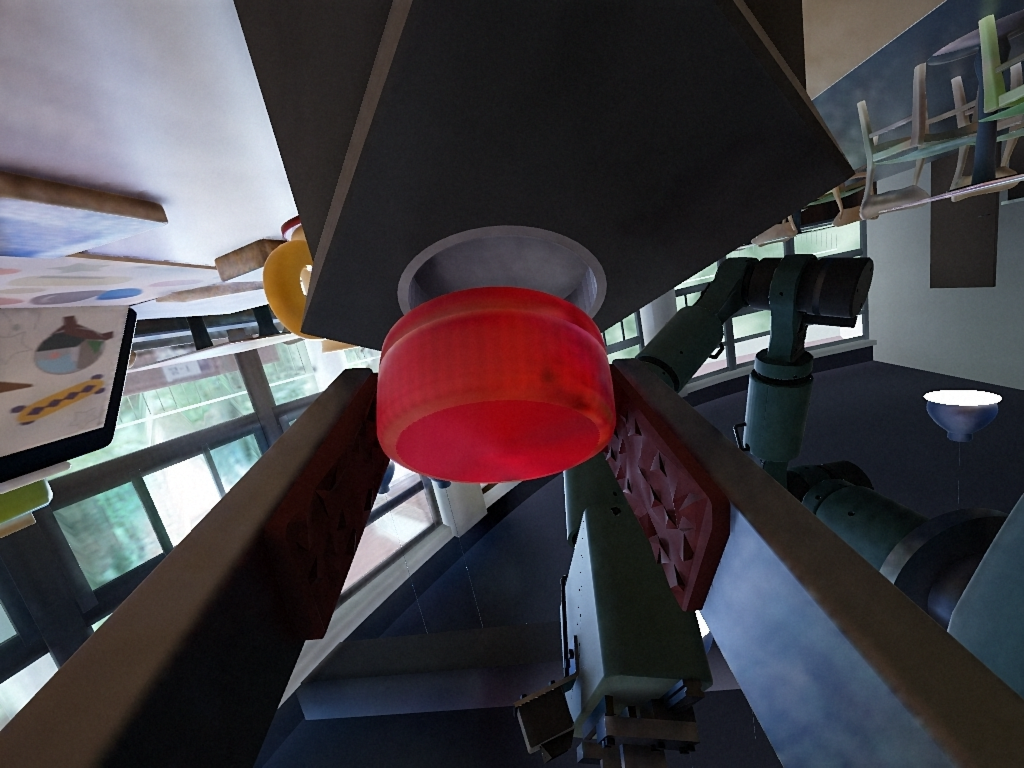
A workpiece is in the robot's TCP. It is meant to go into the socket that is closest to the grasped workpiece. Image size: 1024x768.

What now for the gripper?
Tilt the workpiece's rear end 8 degrees away from the viewer, pivoting on its leading end. Move the workpiece 2.5 mm to the right and 8.3 mm away from the viewer. Then guide it straight in.
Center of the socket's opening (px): (503, 304)
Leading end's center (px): (494, 365)
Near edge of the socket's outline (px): (501, 234)
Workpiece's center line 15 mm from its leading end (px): (498, 437)
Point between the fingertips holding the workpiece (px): (495, 405)
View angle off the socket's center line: 55 degrees
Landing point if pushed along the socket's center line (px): (490, 282)
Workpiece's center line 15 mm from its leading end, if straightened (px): (498, 442)
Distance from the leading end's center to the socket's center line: 8.7 mm
